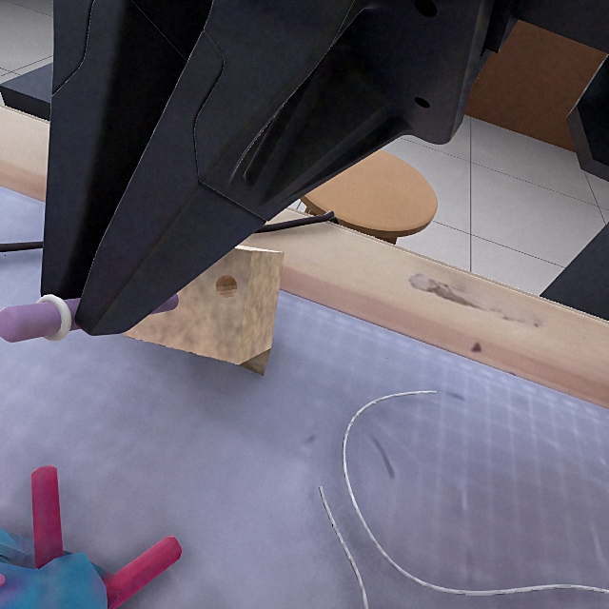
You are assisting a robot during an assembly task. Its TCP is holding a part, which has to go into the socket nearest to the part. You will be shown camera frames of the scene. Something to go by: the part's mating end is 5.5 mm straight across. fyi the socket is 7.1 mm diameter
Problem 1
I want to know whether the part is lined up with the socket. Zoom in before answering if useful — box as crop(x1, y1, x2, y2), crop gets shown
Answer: crop(140, 220, 260, 340)
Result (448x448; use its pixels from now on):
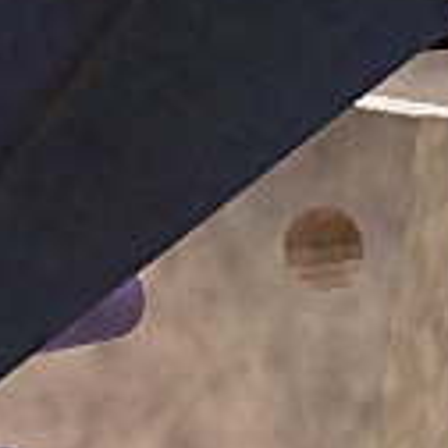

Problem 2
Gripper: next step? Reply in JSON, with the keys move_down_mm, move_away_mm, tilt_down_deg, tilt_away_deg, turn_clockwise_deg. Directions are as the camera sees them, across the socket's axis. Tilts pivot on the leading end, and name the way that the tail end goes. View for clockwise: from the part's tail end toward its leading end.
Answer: {"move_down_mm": -1.3, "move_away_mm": -1.2, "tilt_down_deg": -1, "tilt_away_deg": -2, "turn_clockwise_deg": 0}
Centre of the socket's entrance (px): (323,250)
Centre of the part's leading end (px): (116,295)
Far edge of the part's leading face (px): (81,299)
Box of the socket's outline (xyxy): [283, 206, 363, 295]
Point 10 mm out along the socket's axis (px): (259,258)
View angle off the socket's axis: 28.2 degrees
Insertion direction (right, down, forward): [0.30, -0.10, 0.95]
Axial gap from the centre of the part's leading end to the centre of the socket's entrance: 26.2 mm
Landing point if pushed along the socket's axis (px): (312,268)
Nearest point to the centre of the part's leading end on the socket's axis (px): (129,273)
